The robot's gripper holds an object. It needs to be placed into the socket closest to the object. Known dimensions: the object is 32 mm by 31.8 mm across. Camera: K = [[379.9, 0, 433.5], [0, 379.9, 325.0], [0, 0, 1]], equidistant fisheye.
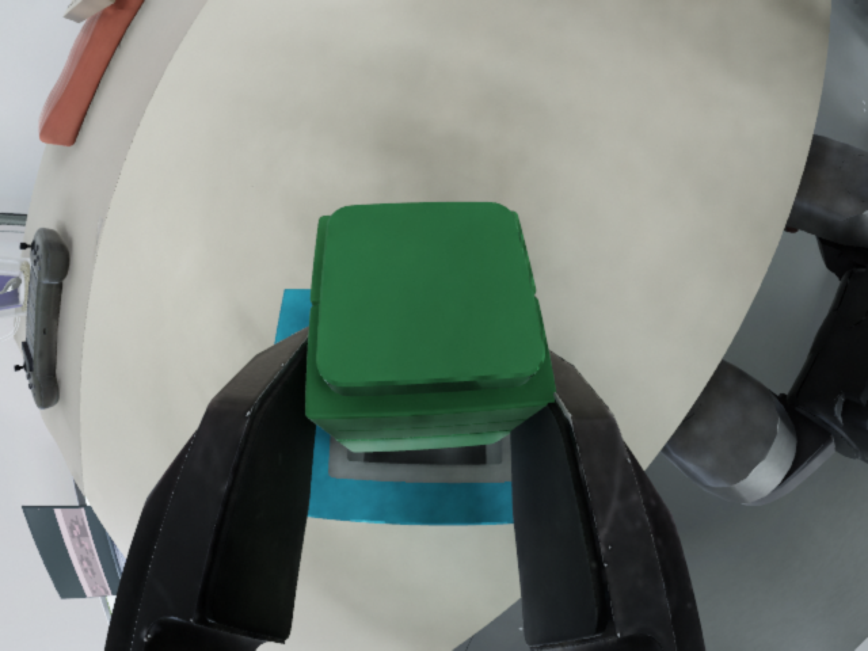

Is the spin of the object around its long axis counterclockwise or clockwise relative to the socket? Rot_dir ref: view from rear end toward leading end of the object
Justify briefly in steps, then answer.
Across its leading end, its midline runs from (349, 382) to (487, 375)
Matched to the socket, that would run from (349, 377) to (488, 381)
So it's rolled about 5° counterclockwise
Final answer: counterclockwise
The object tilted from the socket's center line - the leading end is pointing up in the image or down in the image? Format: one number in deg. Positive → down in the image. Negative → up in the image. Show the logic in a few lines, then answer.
Leading end at (419, 380)
30 mm back along its center line: (423, 324)
If it were straight, that would be at (415, 331)
The difference has a component of 7.1 px up in the image
At about 6.03 px/mm, that's 7.1 / 6.03 = 1.2 mm
Its rear end leans asin(1.2 / 30) = 2° that way, so its leading end points down in the image
Final answer: 2
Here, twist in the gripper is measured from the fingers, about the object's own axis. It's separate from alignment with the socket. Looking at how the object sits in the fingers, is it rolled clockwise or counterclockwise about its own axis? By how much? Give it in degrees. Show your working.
Across its leading end, its midline runs from (349, 382) to (487, 375)
Square in the fingers, that would run from (350, 376) to (488, 382)
So it's rolled about 6° counterclockwise
Final answer: counterclockwise, 6°
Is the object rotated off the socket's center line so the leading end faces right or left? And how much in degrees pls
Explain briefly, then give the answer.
Leading end at (419, 380)
30 mm back along its center line: (423, 324)
If it were straight, that would be at (415, 331)
The difference has a component of 7.8 px right
At about 6.52 px/mm, that's 7.8 / 6.52 = 1.2 mm
Its rear end leans asin(1.2 / 30) = 2° that way, so its leading end points left
Final answer: left, 2°
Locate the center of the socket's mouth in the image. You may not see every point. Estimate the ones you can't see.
(426, 388)
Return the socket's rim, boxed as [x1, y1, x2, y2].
[346, 318, 502, 464]
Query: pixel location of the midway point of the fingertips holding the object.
(428, 335)
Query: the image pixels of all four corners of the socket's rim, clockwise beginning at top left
(357, 318), (498, 321), (502, 464), (346, 460)
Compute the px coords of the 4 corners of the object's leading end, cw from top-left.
(350, 320), (479, 314), (496, 443), (350, 452)
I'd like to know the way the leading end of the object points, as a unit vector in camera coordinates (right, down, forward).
[-0.06, 0.42, 0.91]
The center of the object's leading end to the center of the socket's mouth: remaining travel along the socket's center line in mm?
Unclear from nearly end-on: roughly 2 to 13 mm. A look from the side would settle it.
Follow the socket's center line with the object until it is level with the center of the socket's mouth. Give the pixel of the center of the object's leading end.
(419, 388)
